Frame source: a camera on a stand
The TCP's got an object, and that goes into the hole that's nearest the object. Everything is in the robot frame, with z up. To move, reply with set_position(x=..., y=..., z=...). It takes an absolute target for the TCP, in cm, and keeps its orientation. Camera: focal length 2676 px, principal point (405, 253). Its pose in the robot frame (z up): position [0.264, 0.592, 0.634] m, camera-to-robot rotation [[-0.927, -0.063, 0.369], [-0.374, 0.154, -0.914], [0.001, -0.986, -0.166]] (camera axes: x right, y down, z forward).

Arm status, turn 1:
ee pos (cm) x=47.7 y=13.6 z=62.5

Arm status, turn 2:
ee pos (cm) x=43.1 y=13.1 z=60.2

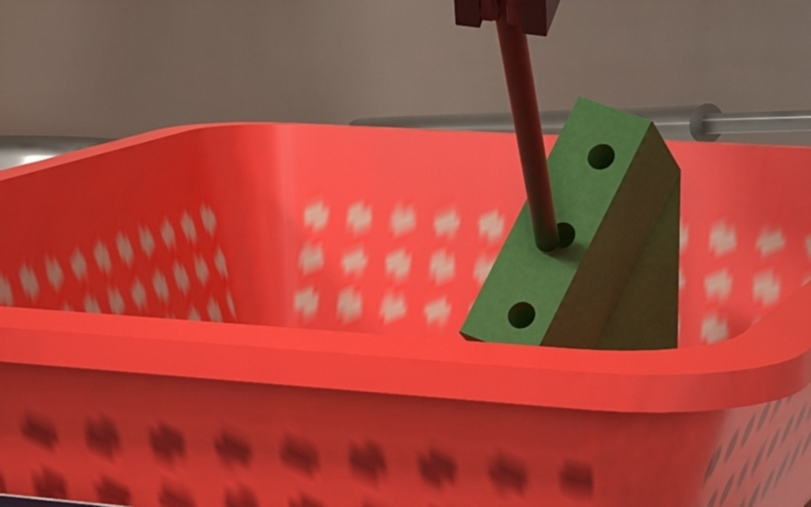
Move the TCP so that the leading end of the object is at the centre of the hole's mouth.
set_position(x=42.8, y=12.9, z=60.3)
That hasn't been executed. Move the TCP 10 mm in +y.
set_position(x=43.1, y=14.1, z=60.2)
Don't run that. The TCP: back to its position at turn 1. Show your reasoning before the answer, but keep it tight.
Now at x=43.1 y=13.1 z=60.2
Move by x=4.6 y=0.5 z=2.3
x: 43.1 + 4.6 = 47.7
y: 13.1 + 0.5 = 13.6
z: 60.2 + 2.3 = 62.5
Final answer: set_position(x=47.7, y=13.6, z=62.5)
